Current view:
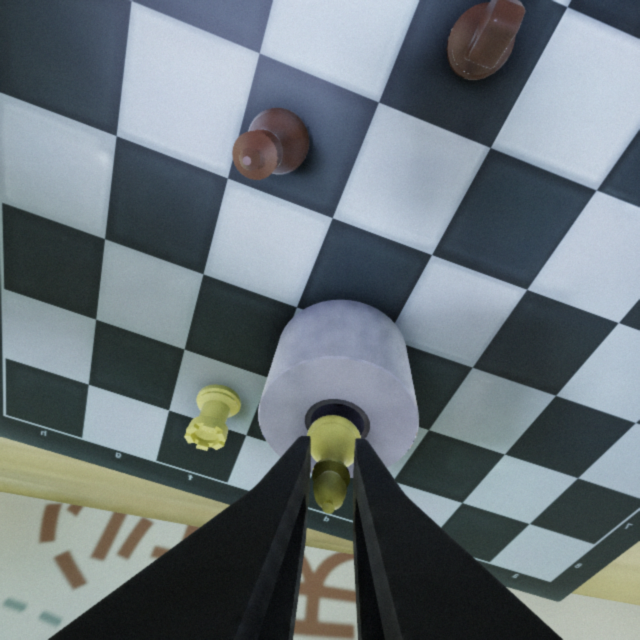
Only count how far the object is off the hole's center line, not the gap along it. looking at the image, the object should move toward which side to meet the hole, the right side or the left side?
the right side

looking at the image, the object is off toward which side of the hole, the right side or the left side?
the left side

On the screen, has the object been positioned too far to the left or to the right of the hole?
It has been positioned too far to the left.

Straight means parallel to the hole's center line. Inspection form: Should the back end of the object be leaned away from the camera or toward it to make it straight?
The back end should be leaned 17.5° away from the camera.

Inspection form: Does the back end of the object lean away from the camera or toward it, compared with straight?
The back end leans 17.5° toward the camera.
